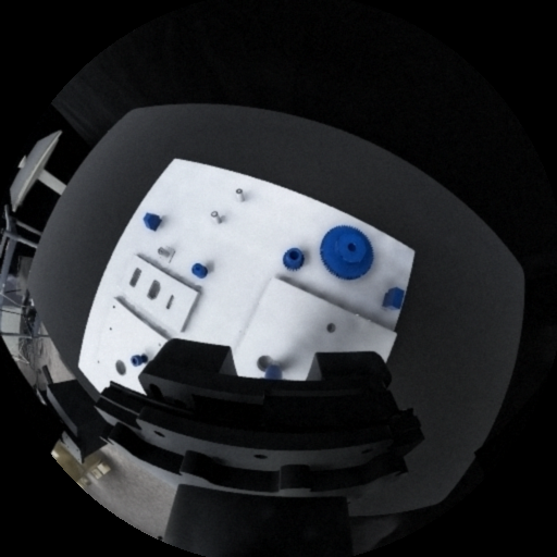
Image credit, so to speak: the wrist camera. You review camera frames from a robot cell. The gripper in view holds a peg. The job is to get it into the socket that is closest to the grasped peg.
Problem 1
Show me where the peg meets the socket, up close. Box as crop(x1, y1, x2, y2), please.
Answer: crop(230, 310, 340, 420)
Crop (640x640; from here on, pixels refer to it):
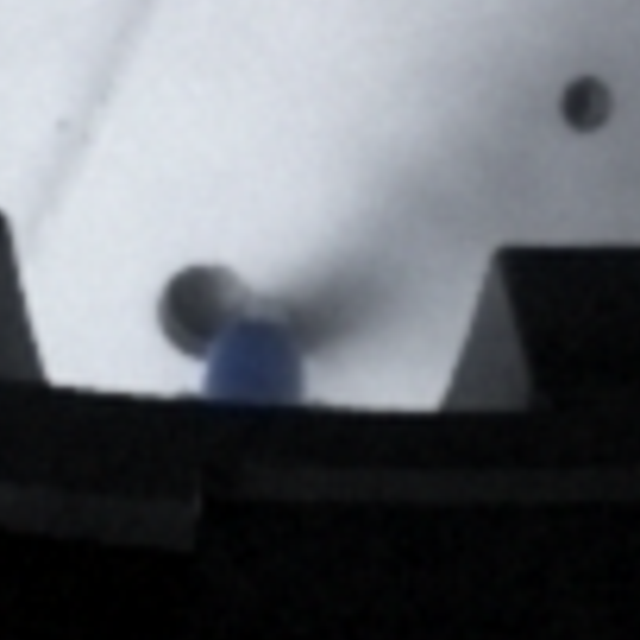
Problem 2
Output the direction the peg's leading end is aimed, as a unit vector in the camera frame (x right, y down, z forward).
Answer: [0.01, 0.06, 1.00]
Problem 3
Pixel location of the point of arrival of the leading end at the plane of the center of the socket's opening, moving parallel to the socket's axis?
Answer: (257, 350)
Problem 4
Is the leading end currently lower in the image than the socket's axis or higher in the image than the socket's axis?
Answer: lower
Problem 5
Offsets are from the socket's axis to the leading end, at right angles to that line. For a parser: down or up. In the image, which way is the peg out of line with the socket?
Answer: down
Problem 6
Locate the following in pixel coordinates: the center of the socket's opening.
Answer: (208, 313)
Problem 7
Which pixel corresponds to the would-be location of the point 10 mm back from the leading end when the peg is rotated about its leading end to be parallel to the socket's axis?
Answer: (254, 379)
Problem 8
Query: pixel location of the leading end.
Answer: (255, 362)
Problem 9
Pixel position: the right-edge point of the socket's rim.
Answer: (259, 313)
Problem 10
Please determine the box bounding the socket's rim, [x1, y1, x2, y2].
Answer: [158, 265, 258, 360]
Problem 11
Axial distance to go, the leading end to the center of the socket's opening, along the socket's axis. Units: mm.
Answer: Hard to tell from nearly end-on: probably 0 to 16 mm. A side view would settle it.
